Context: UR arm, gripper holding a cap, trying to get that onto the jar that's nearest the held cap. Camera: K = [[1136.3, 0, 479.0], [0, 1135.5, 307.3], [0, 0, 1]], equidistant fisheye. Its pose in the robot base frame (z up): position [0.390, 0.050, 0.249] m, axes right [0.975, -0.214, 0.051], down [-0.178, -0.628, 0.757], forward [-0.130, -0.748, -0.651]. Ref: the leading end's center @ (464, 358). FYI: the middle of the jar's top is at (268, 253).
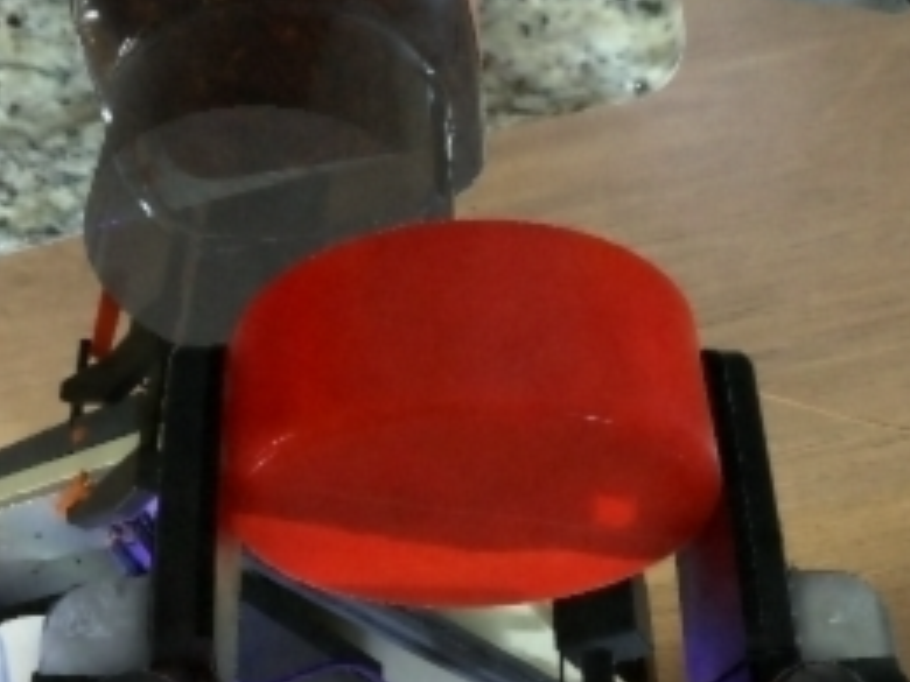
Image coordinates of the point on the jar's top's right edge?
(458, 257)
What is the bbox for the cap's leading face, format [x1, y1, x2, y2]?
[232, 209, 694, 463]
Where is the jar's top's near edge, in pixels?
(259, 104)
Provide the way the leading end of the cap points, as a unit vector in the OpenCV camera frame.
[-0.05, -0.82, 0.57]
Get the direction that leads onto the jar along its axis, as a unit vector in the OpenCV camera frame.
[-0.05, -0.76, 0.65]
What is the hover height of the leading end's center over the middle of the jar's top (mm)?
19.8 mm
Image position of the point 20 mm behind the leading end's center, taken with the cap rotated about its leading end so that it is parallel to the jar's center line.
(472, 501)
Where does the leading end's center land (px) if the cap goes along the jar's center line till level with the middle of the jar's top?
(458, 240)
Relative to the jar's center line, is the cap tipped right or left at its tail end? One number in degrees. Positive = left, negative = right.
0
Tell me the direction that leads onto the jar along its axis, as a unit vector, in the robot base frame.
[0.00, 0.00, -1.00]
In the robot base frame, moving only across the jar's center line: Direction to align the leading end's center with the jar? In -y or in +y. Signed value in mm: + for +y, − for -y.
4.4
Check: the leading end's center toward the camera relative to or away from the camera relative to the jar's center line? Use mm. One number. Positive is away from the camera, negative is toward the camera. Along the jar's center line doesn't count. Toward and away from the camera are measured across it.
-3.4
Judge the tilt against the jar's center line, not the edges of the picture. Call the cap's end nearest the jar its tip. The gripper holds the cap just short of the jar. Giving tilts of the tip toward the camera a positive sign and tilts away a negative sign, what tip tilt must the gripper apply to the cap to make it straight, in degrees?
-6°
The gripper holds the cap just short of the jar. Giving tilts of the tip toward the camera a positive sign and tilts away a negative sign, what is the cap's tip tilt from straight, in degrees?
+6°
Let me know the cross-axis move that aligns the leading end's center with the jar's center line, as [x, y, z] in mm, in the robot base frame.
[-24.9, 4.4, 0.0]
